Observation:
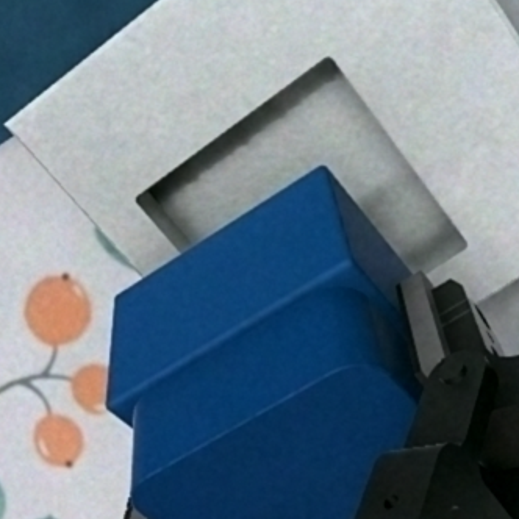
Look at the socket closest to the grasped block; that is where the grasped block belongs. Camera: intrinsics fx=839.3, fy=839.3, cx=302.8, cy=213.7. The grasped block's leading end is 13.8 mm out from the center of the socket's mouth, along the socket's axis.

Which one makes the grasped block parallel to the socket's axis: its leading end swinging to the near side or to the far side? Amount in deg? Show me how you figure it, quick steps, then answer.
If it were straight, the grasped block would be seen about 28° from end-on
It's seen about 42° from end-on
Its back end leans 42 - 28 = 14° to the far side, so its leading end points to the near side
Final answer: Far side, 14°

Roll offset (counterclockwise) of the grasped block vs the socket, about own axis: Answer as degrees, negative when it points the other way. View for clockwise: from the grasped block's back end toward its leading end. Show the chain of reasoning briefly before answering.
Across its leading end, its midline runs from (191, 364) to (391, 245)
Matched to the socket, that would run from (193, 366) to (388, 242)
So it's rolled about 2° clockwise
Final answer: -2

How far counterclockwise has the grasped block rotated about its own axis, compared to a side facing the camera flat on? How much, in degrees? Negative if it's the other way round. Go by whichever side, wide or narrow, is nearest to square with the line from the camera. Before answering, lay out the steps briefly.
Across its leading end, its midline runs from (191, 364) to (391, 245)
Square to the camera, that would run from (167, 327) to (407, 285)
So it's rolled about 27° counterclockwise
Final answer: 27

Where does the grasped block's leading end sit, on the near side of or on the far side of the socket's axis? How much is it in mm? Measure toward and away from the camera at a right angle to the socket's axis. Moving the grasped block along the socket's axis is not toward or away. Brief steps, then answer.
Leading end at (287, 306), socket at (302, 222)
Gap along the axis ≈ 13.8 mm
Pushed straight in, it lands at (289, 283)
Its miss has a component of 60.9 px to the far side
Scale that way ≈ 3.38 px/mm
Offset = 60.9 / 3.38 = 18.0 mm
Final answer: Far side, 18.0 mm

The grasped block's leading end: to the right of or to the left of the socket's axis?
Left

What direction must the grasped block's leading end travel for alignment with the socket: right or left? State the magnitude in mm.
Right, 2.9 mm

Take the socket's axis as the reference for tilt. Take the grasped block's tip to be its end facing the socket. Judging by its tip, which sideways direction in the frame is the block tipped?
Left

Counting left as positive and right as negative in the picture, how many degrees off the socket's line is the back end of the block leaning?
-9°

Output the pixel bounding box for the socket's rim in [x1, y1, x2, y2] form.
[132, 54, 470, 368]

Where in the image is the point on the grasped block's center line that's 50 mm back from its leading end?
(314, 463)

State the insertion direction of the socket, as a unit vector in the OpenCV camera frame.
[0.01, -0.37, 0.93]

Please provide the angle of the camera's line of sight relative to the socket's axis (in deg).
22°

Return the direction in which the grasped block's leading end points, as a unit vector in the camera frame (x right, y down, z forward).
[-0.13, -0.57, 0.81]

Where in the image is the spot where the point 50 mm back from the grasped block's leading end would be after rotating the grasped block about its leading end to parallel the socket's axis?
(280, 422)

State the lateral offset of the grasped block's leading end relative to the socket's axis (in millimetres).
18.2 mm
